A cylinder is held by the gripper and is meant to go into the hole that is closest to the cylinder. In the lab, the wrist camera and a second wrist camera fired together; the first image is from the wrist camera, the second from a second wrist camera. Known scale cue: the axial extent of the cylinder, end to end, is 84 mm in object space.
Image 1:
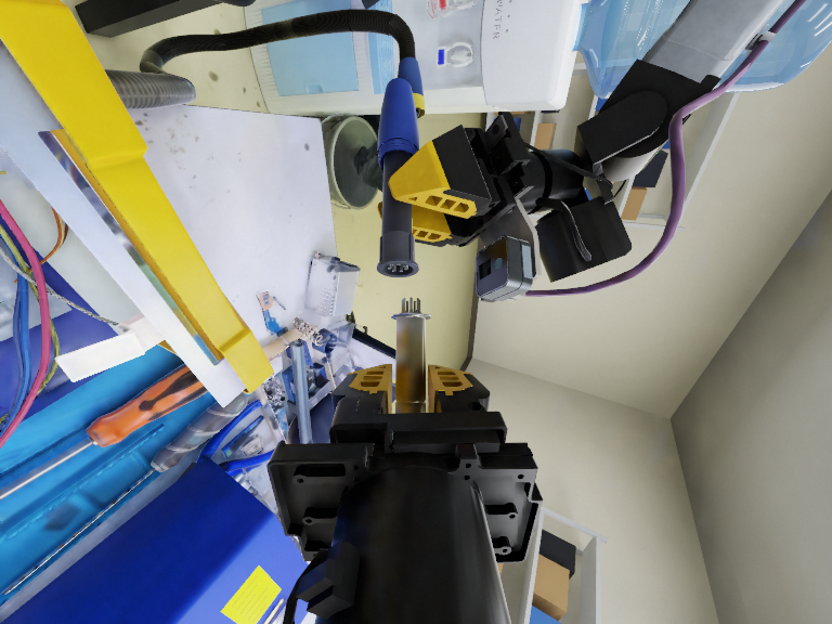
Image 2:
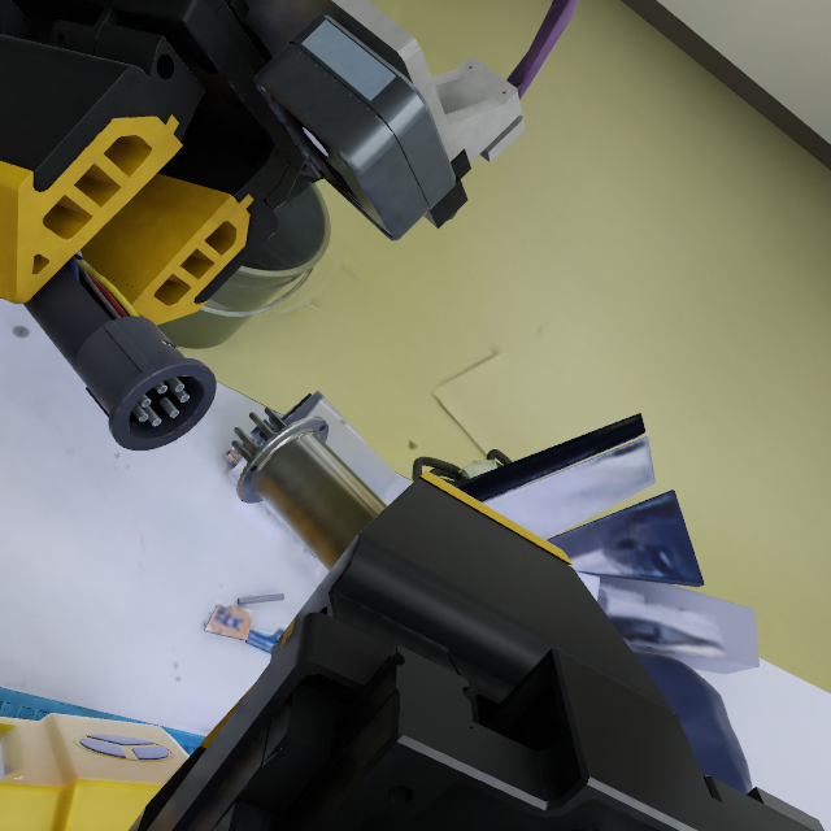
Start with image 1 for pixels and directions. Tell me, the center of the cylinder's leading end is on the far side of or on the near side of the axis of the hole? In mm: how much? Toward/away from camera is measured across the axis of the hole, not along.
9.6 mm to the far side

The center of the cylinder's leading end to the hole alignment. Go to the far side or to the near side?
near side

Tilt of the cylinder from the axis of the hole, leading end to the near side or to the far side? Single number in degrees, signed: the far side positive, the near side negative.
-4

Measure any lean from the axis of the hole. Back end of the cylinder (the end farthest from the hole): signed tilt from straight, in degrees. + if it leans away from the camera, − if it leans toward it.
4°

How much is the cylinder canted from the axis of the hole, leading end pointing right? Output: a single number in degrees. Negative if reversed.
0
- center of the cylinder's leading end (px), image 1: (411, 299)
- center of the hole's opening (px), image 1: (398, 270)
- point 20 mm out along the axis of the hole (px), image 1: (397, 297)
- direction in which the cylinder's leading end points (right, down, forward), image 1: [0.00, -0.98, 0.18]
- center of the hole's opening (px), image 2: (167, 408)
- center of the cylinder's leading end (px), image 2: (251, 426)
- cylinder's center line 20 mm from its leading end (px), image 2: (301, 478)
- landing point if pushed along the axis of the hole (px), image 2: (211, 381)
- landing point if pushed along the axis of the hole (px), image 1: (411, 275)
